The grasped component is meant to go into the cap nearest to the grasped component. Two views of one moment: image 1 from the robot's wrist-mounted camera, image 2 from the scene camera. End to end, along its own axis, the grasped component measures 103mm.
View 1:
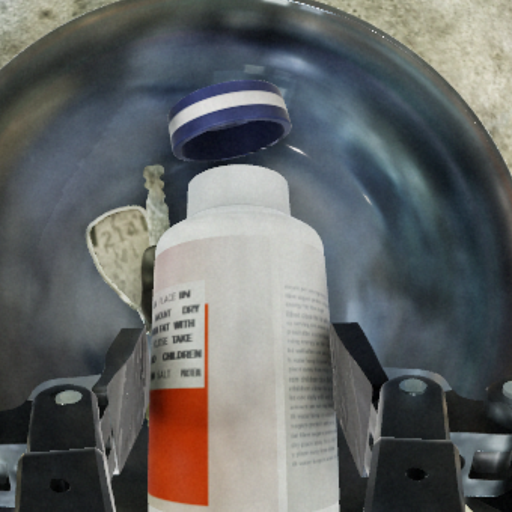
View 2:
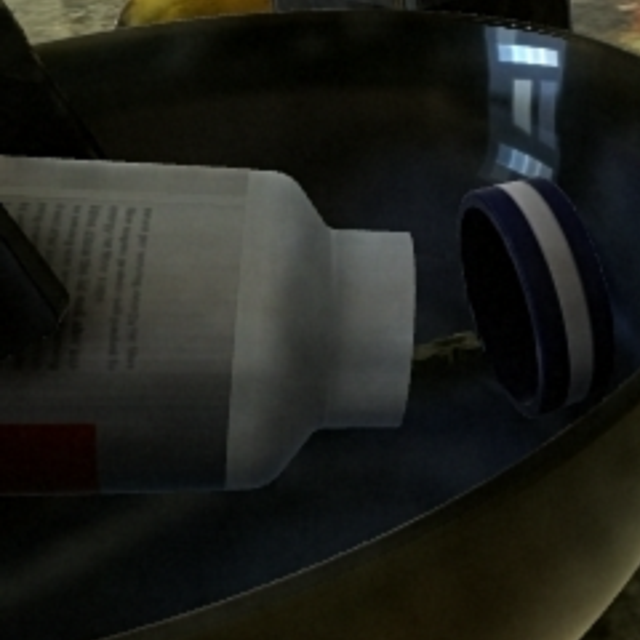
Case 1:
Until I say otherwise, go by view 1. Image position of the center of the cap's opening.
[232, 142]

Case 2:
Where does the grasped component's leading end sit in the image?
[238, 189]

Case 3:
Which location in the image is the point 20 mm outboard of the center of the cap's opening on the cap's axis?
[246, 201]

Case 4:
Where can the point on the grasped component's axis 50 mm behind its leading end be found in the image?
[241, 348]

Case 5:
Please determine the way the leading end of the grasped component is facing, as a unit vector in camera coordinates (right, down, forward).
[-0.01, -0.85, 0.53]

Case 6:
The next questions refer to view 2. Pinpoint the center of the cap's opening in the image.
[497, 305]

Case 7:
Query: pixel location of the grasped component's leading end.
[402, 328]

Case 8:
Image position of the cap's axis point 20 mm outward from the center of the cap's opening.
[381, 341]

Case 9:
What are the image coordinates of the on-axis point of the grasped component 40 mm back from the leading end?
[138, 324]

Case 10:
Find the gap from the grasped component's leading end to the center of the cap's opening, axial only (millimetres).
15.9 mm

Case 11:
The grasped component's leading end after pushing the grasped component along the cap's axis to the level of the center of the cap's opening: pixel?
[493, 300]

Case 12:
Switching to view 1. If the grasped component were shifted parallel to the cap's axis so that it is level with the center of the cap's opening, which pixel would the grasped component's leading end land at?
[227, 142]

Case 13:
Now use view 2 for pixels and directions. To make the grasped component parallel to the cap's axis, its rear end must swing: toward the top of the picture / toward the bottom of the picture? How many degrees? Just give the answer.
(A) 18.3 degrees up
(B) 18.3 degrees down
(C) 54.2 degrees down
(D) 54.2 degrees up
B

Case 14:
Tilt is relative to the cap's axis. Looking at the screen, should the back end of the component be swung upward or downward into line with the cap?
downward

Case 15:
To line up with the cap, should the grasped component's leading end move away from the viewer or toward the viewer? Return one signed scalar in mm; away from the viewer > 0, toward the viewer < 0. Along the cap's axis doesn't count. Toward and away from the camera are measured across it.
-1.5

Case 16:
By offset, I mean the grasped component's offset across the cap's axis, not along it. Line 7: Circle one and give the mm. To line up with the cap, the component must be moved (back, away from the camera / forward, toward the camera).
Forward, toward the camera, 1.5 mm

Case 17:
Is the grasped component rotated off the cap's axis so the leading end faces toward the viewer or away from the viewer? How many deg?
toward, 3.9 degrees
